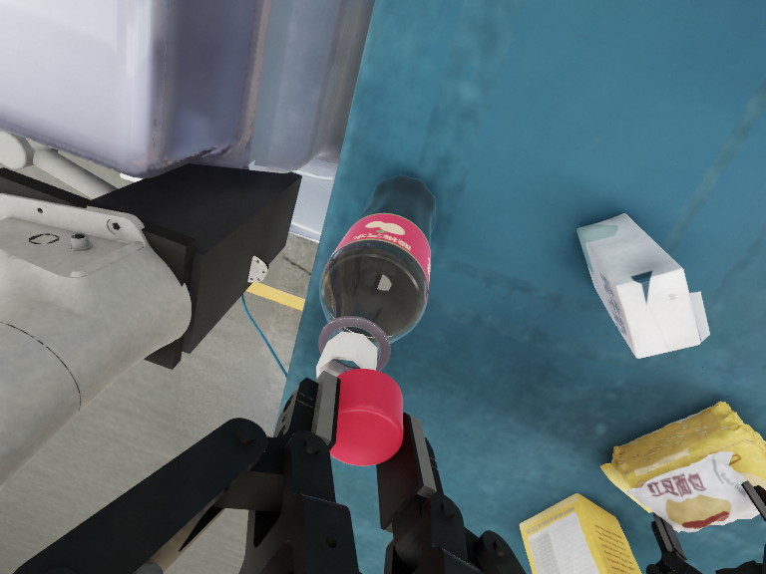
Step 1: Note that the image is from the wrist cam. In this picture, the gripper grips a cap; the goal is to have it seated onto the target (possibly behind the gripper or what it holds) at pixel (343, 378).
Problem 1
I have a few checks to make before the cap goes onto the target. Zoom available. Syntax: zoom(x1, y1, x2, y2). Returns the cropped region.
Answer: zoom(250, 290, 460, 500)
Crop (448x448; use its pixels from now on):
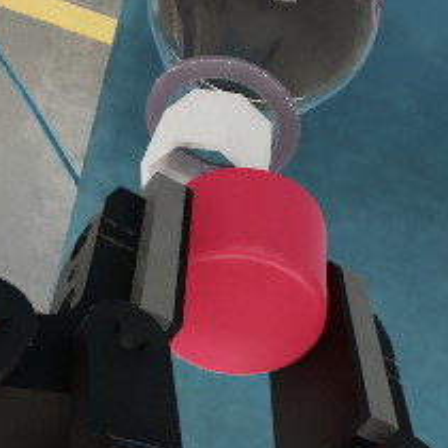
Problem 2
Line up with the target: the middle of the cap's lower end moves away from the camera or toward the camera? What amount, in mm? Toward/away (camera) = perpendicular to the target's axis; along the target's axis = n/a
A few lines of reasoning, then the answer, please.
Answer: Leading end at (243, 232), target at (199, 189)
Gap along the axis ≈ 11.3 mm
Pushed straight on, it lands at (254, 191)
Its miss has a component of 14.0 px toward the camera
Scale that way ≈ 3.86 px/mm
Offset = 14.0 / 3.86 = 3.6 mm
=> 3.6 mm away
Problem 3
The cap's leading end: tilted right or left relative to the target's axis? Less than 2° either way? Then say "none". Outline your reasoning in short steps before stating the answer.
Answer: Leading end at (243, 232)
20 mm back along its center line: (235, 316)
If it were straight, that would be at (221, 316)
The difference has a component of 13.9 px right
At about 6.06 px/mm, that's 13.9 / 6.06 = 2.3 mm
Its rear end leans asin(2.3 / 20) = 7° that way, so its leading end points left
=> Left
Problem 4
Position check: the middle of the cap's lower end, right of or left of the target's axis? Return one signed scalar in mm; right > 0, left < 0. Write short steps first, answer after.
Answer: Leading end at (243, 232), target at (199, 189)
Gap along the axis ≈ 11.3 mm
Pushed straight on, it lands at (254, 191)
Its miss has a component of 53.6 px right
Scale that way ≈ 5.11 px/mm
Offset = 53.6 / 5.11 = 10.5 mm
=> 10.5
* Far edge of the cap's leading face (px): (225, 289)
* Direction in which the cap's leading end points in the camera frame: [0.03, -0.47, 0.88]
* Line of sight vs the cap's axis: 43°
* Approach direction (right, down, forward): [0.15, -0.47, 0.87]
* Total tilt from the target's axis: 7°
